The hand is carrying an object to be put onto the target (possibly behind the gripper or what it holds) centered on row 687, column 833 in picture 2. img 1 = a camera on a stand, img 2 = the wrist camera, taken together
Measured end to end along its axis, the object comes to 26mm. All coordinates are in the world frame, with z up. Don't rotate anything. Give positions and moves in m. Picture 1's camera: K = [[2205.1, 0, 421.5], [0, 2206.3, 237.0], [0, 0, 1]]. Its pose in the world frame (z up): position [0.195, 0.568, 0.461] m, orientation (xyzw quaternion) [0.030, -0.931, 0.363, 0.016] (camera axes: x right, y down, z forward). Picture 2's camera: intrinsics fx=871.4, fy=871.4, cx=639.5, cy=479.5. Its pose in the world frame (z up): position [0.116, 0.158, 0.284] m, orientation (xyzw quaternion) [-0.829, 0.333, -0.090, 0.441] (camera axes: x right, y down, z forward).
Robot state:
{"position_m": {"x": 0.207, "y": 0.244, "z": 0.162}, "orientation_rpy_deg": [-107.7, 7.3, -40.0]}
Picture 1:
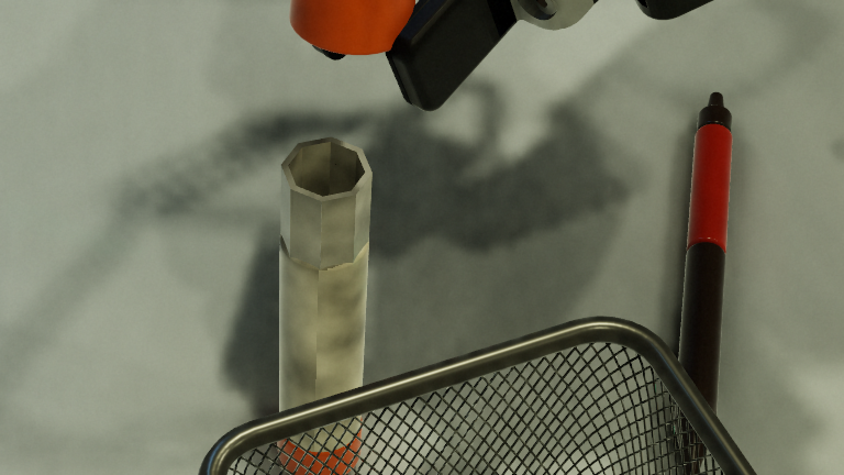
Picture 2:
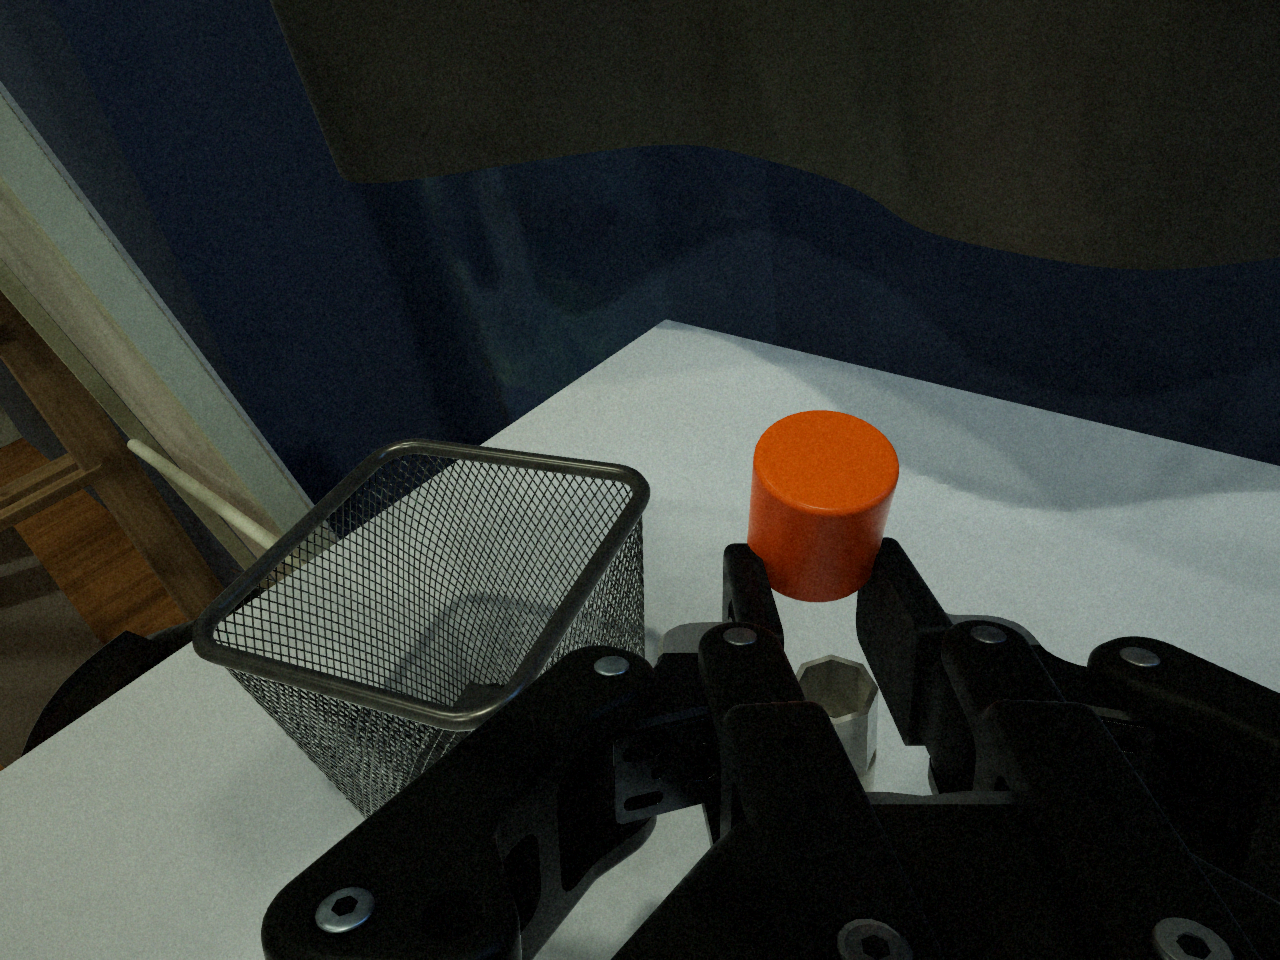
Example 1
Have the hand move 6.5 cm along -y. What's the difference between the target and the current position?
{"x": 0.000, "y": -0.065, "z": 0.000}

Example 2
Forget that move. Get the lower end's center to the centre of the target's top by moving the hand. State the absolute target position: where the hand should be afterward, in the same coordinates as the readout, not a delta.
{"x": 0.211, "y": 0.242, "z": 0.120}
